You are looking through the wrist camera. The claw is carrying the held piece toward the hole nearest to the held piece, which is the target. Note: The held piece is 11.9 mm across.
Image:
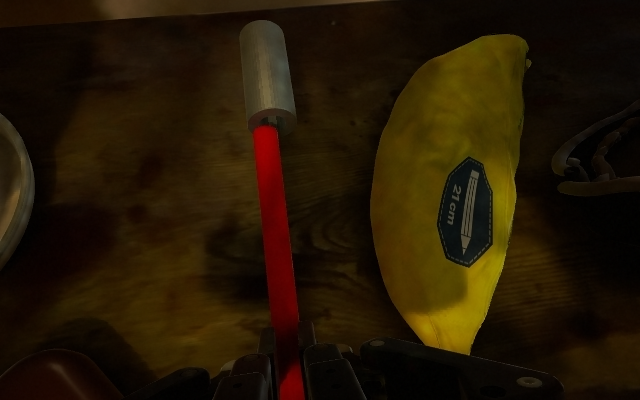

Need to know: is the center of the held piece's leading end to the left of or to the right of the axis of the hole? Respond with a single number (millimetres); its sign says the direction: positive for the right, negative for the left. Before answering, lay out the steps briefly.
Leading end at [264, 128], hole at [272, 124]
Gap along the axis ≈ 2.4 mm
Pushed straight in, it lands at [264, 124]
Its miss has a component of 8.2 px to the left
Scale that way ≈ 2.01 px/mm
Offset = 8.2 / 2.01 = 4.1 mm
Answer: -4.1

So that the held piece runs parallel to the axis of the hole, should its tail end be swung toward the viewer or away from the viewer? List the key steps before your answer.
Leading end at [264, 128]
50 mm back along its center line: [275, 226]
If it were straight, that would be at [274, 220]
The difference has a component of 8.0 px away from the viewer
At about 0.88 px/mm, that's 8.0 / 0.88 = 9.1 mm
Its tail end leans asin(9.1 / 50) = 10° that way, so its leading end points toward the viewer
Answer: Toward

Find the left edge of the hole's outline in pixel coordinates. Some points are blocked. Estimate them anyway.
[258, 125]

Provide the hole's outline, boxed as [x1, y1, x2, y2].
[258, 115, 286, 132]

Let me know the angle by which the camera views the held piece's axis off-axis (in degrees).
64°

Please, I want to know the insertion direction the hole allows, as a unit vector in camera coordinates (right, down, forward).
[-0.15, -0.89, 0.44]

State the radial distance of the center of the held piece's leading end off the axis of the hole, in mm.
4.1 mm
